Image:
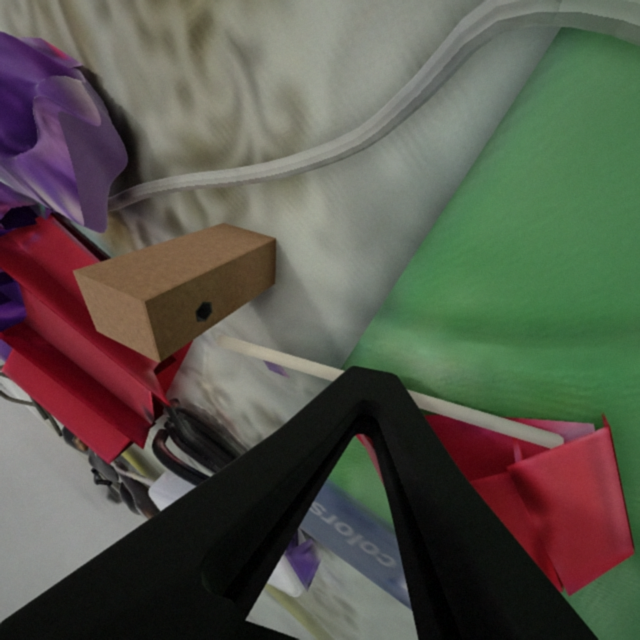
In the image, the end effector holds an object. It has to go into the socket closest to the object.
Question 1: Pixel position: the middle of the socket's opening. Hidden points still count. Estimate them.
(204, 311)

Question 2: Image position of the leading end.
(218, 339)

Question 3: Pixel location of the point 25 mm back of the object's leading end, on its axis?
(284, 359)

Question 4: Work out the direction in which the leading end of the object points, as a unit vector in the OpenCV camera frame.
[-0.94, -0.24, 0.25]

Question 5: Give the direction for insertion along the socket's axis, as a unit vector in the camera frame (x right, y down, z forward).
[-0.90, -0.33, 0.30]

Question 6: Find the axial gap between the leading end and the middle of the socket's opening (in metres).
0.001

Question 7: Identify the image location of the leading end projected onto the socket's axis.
(205, 312)

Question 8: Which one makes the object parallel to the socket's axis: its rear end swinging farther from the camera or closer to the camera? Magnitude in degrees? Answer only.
2° closer

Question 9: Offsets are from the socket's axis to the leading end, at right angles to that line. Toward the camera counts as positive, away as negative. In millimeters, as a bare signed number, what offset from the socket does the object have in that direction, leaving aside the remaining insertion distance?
-13

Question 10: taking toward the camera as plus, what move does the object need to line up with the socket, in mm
+13 mm

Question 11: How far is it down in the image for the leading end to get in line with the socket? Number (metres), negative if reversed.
-0.006

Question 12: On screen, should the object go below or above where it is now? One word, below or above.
above

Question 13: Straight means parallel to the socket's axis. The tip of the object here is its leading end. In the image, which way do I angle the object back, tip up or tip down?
Tip up
